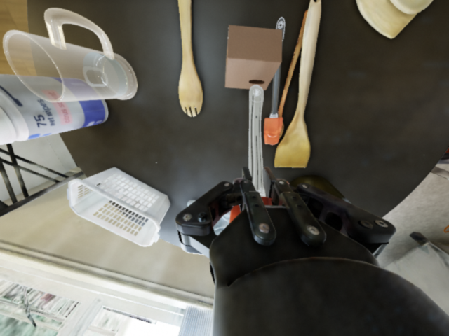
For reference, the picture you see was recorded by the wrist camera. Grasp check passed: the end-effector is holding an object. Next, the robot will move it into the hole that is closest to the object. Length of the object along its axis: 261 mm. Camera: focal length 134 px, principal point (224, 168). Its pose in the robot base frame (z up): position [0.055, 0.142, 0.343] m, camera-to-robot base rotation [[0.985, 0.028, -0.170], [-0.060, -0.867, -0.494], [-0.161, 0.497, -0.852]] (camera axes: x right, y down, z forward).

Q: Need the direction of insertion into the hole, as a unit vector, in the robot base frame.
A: [0.00, 0.83, -0.55]

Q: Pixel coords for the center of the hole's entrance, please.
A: (256, 82)

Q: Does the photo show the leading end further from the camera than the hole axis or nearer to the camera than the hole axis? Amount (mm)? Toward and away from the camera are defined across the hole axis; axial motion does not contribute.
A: Can't tell exactly from this view: probably between 5.0 mm nearer and 5.0 mm further. I'd look again from closer, or from another side.

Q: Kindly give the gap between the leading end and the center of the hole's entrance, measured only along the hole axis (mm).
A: 5.8

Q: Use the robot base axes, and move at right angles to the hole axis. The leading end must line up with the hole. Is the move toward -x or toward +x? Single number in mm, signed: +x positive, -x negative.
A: 0.5

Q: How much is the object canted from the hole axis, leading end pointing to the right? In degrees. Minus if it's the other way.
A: 0

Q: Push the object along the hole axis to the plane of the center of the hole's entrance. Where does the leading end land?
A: (256, 82)

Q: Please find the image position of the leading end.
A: (256, 85)

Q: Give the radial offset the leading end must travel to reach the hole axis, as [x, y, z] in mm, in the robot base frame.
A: [0.5, 0.5, 0.7]

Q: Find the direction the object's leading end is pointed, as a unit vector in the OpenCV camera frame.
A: [0.08, -0.95, 0.30]

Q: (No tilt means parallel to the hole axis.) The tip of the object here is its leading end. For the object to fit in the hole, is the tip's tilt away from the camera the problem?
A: Yes

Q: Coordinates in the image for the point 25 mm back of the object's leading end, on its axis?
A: (256, 98)

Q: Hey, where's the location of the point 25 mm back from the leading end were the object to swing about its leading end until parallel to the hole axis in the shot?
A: (256, 100)

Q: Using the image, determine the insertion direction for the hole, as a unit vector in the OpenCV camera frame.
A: [0.04, -1.00, 0.06]
